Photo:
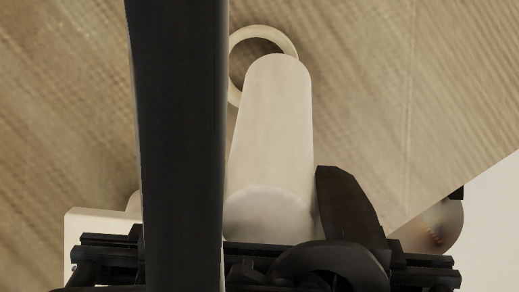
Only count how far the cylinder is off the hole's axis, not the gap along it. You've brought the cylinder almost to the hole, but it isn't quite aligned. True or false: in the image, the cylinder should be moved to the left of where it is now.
True
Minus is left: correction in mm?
-11 mm
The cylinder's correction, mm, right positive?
-11 mm
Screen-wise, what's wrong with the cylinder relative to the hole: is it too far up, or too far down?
It's too far down on the screen.
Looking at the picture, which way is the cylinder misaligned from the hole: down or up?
Down
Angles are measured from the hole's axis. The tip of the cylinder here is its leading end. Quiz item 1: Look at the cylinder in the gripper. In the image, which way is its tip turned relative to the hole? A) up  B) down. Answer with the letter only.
A
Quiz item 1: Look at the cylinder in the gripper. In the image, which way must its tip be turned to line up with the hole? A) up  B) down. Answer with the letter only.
B
